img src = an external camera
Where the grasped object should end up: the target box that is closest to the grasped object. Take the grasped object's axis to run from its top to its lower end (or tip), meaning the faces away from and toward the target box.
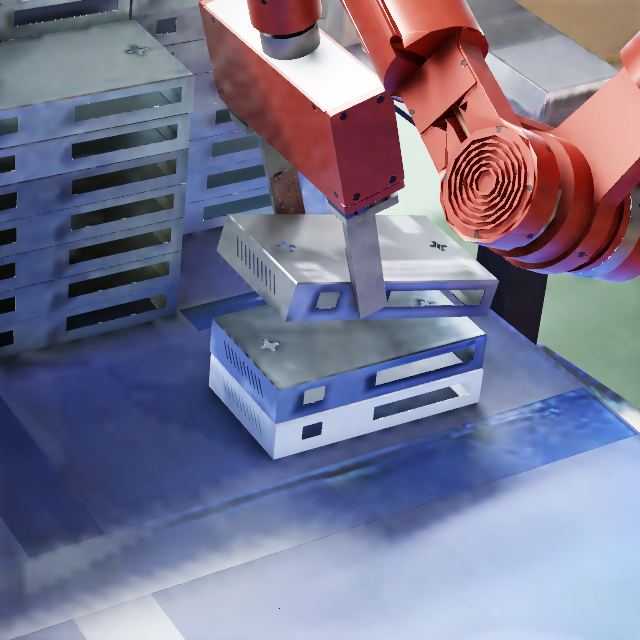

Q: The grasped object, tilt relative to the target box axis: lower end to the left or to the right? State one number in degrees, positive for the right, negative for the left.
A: -11

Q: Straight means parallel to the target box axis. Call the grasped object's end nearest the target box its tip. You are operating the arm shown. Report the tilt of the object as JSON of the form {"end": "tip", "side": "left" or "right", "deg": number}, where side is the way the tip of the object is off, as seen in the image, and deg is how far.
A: {"end": "tip", "side": "left", "deg": 11}

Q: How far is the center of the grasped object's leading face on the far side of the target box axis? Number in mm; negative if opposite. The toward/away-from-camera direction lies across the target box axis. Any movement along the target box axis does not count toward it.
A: -7.5

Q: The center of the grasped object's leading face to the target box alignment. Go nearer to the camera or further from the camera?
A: further

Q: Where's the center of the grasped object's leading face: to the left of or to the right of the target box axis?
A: left

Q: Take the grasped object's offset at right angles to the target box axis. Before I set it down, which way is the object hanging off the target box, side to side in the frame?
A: Left

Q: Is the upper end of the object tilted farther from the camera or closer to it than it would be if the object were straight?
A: farther
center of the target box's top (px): [350, 325]
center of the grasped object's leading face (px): [352, 283]
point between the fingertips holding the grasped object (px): [332, 270]
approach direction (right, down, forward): [-0.08, 0.83, 0.55]
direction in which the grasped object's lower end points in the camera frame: [-0.27, 0.86, 0.43]

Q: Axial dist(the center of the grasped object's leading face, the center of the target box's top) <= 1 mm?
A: no
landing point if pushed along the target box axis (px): [347, 331]
